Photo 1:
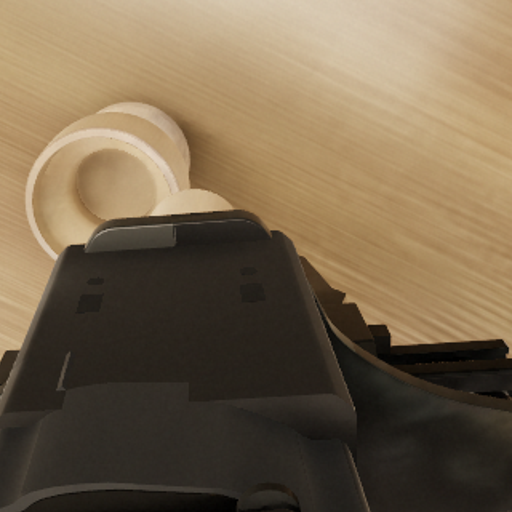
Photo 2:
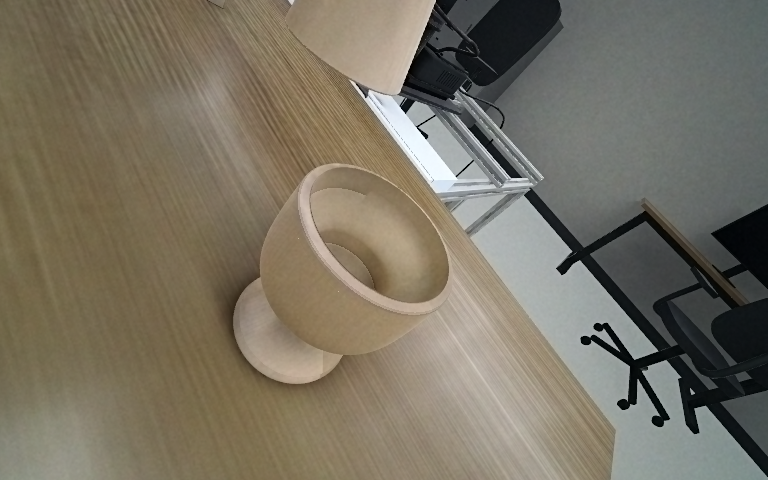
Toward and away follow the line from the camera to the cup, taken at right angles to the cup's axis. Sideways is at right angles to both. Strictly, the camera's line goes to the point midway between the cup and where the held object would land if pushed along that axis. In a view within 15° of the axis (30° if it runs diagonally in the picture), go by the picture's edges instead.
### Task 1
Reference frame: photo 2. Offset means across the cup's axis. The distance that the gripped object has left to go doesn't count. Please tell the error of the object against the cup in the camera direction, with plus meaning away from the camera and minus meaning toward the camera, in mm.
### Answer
+2.4 mm

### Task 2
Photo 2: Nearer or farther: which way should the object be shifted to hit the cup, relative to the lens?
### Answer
Nearer

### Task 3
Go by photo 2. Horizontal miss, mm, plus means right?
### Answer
-29.5 mm

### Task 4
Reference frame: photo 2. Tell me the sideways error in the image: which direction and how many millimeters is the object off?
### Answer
Left, 29.5 mm

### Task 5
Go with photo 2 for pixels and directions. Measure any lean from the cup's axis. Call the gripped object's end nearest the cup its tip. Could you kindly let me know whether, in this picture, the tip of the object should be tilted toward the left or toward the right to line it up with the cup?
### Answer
The tip should be tilted toward the left.
